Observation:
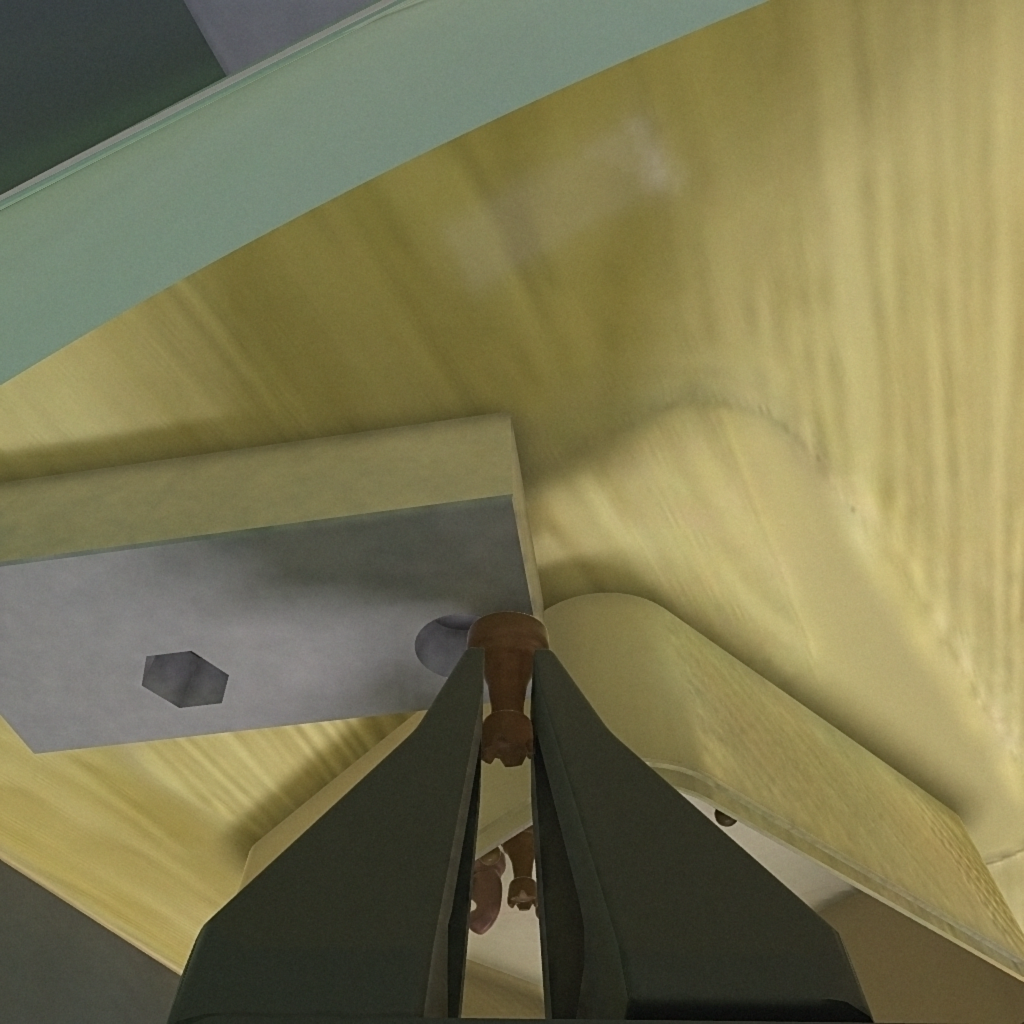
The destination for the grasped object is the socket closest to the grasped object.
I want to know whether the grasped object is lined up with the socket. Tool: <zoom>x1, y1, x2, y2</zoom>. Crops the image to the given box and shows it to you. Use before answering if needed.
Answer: <zoom>320, 490, 660, 830</zoom>
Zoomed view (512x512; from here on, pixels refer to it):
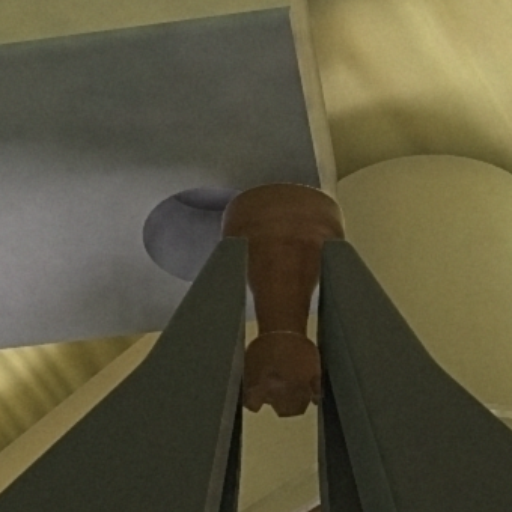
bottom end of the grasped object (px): (283, 217)
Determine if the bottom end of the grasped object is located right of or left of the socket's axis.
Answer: right
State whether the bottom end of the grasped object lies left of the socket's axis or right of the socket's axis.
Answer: right
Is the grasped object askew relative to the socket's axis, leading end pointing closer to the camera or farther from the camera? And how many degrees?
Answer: 9° closer
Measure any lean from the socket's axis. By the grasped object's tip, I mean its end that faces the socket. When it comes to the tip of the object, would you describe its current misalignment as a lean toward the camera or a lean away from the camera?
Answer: Toward
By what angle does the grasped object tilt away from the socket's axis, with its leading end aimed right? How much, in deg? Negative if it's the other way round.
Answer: 1
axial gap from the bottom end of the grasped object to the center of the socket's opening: 8 mm
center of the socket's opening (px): (213, 237)
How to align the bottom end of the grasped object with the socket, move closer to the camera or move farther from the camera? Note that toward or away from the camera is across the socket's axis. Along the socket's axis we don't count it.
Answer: farther
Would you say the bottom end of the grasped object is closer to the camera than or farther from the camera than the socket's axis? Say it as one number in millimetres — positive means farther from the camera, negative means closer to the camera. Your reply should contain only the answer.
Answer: -12
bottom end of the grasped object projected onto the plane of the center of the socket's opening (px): (282, 173)
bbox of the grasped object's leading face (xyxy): [222, 180, 343, 251]
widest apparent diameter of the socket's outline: 142 px
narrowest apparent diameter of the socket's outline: 98 px
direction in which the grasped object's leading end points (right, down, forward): [0.00, -0.72, 0.69]
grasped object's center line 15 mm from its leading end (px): (282, 322)
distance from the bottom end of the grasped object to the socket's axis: 15 mm
